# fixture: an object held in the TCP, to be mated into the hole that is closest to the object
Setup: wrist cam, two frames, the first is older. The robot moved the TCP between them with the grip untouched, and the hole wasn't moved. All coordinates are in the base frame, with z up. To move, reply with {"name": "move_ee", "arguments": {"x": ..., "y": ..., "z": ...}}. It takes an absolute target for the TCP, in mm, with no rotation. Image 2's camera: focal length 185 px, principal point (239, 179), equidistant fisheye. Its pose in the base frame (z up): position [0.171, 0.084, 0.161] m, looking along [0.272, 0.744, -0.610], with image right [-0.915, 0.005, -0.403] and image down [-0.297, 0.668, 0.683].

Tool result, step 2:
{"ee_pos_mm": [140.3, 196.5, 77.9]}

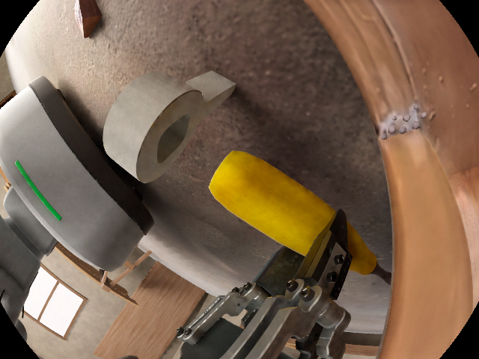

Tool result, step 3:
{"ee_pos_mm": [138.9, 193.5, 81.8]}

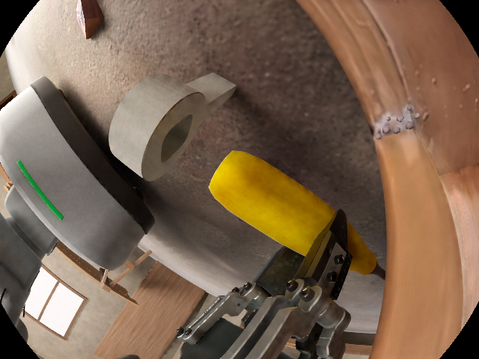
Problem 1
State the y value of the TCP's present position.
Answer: 193.5
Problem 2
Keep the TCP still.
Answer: {"name": "move_ee", "arguments": {"x": 138.9, "y": 193.5, "z": 81.8}}
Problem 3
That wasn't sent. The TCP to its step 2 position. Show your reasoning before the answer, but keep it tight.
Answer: Now at [138.9, 193.5, 81.8]
Move by [1.4, 3.0, -3.9]
x: 138.9 + 1.4 = 140.3
y: 193.5 + 3.0 = 196.5
z: 81.8 - 3.9 = 77.9
Final answer: {"name": "move_ee", "arguments": {"x": 140.3, "y": 196.5, "z": 77.9}}
